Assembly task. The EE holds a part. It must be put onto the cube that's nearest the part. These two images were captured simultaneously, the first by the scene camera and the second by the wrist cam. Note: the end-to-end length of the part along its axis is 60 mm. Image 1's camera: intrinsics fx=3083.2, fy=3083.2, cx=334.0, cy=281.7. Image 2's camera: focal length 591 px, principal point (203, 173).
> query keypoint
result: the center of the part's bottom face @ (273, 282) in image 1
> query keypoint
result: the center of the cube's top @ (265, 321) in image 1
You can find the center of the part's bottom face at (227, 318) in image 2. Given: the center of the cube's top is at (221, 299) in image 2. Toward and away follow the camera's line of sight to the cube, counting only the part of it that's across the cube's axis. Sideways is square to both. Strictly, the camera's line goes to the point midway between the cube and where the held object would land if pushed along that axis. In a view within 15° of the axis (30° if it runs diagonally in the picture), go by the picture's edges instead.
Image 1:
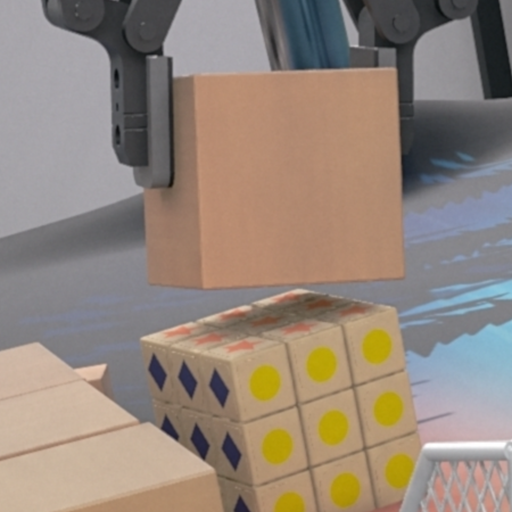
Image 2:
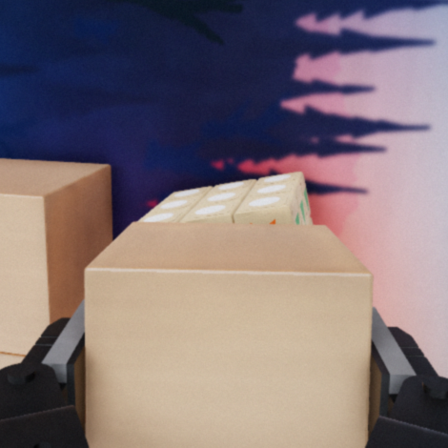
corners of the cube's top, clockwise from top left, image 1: (136, 337), (299, 286), (398, 305), (229, 359)
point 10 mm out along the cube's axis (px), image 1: (259, 288)
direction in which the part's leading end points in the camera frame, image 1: [0.04, 1.00, 0.04]
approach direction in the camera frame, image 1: [0.18, 0.96, 0.21]
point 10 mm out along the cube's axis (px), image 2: (214, 312)
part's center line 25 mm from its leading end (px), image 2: (226, 348)
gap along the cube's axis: 11 mm
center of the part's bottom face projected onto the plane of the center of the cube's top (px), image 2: (233, 304)
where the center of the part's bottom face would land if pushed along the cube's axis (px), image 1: (280, 318)
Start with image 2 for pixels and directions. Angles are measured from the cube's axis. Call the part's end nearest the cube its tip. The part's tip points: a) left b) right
a
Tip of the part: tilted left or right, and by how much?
Left by 7°
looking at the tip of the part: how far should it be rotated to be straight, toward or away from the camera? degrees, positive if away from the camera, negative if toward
-11°
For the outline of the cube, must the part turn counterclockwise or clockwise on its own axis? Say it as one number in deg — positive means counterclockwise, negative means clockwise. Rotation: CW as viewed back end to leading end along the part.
12
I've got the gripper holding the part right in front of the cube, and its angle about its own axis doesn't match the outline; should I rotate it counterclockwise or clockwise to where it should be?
Rotate it 12° counterclockwise.
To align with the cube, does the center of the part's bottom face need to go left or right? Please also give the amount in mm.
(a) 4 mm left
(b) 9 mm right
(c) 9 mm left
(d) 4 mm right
a
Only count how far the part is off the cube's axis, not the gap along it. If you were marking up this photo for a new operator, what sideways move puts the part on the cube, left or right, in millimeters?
Left, 4 mm
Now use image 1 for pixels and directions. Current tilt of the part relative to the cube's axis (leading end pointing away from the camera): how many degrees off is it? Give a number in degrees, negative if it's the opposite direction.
-10
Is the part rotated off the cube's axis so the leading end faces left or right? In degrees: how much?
8° left
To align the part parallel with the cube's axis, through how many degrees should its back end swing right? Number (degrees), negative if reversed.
-8
